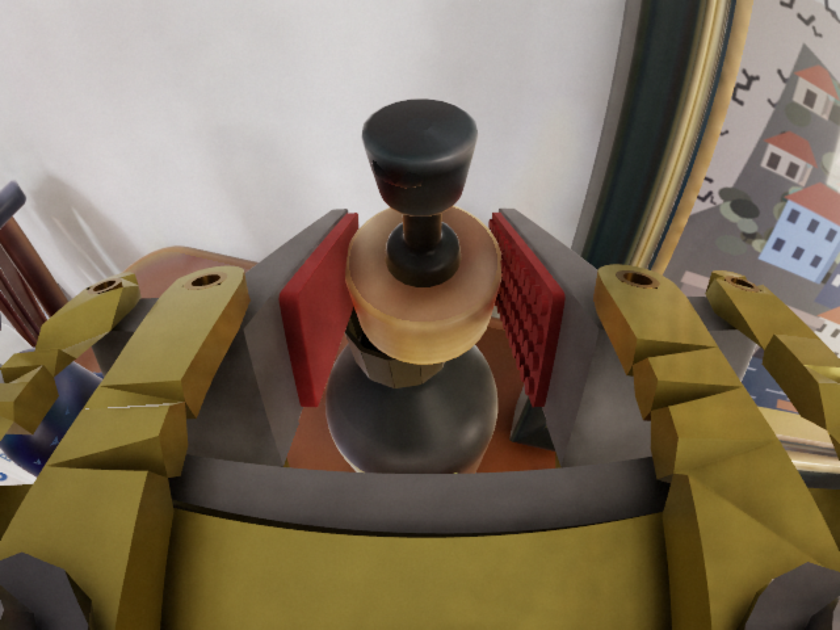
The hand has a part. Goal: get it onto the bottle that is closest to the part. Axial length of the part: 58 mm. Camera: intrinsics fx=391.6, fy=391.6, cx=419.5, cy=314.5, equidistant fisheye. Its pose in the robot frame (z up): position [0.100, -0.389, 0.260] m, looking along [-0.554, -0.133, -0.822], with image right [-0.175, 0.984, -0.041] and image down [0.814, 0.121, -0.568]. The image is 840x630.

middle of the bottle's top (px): (396, 311)
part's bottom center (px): (424, 303)
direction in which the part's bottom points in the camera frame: [0.02, 0.47, 0.88]
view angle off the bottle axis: 36°
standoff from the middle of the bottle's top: 3.4 mm
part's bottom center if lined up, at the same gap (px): (395, 304)
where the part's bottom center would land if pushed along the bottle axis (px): (424, 310)
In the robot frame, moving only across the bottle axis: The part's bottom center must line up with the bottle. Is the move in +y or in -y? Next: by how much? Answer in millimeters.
-y, 8.0 mm
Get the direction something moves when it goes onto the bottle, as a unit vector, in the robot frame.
[0.00, 0.00, -1.00]
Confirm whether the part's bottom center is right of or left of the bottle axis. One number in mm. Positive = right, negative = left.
8.1
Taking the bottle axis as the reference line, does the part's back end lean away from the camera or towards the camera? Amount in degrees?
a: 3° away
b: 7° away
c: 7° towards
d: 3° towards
c
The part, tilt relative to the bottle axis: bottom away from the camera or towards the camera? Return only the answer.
away
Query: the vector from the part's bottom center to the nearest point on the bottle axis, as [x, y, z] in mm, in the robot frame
[1.5, -8.0, 0.0]
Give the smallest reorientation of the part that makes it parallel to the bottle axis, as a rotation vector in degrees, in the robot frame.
[2, -6, 0]
